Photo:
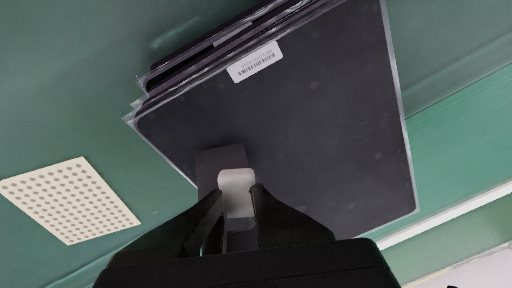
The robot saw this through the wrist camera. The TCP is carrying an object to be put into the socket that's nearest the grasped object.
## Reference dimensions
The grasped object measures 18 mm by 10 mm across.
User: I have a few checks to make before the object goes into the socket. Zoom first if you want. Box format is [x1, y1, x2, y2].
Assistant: [170, 160, 290, 280]
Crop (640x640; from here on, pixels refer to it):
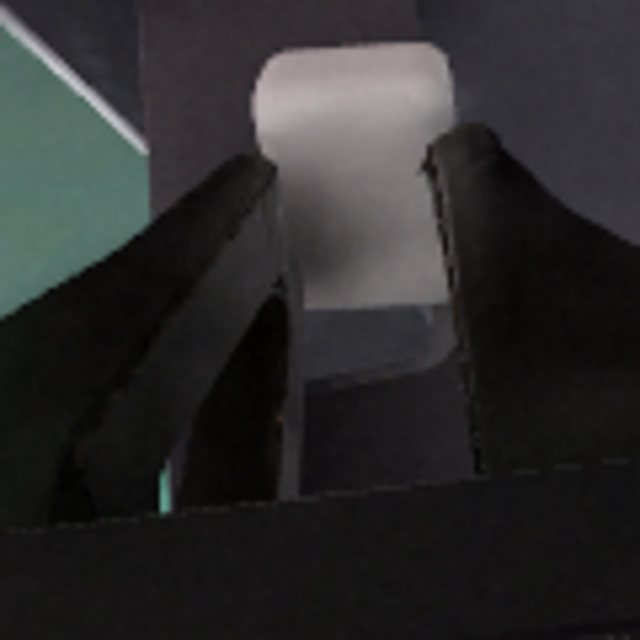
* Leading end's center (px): [384, 285]
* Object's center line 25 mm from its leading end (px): [348, 71]
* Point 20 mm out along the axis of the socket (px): [288, 196]
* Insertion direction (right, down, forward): [0.08, 0.72, 0.69]
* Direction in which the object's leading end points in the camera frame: [0.11, 0.90, 0.43]
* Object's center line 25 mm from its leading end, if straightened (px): [351, 129]
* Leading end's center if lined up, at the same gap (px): [316, 302]
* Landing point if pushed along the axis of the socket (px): [386, 298]
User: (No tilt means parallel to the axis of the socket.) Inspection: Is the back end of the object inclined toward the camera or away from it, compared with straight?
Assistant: The back end is inclined 18° away from the camera.
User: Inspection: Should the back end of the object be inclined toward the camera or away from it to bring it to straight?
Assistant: The back end should be inclined 18° toward the camera.
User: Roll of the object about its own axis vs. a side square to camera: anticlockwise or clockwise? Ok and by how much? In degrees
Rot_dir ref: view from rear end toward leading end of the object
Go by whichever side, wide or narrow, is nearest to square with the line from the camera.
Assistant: Clockwise, 11°
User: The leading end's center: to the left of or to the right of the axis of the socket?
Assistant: Right
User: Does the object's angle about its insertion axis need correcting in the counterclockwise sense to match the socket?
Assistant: Yes.
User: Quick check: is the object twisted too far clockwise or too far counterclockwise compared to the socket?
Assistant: clockwise
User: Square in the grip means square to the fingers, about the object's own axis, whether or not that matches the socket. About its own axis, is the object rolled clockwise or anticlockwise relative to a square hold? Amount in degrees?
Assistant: Clockwise, 6°
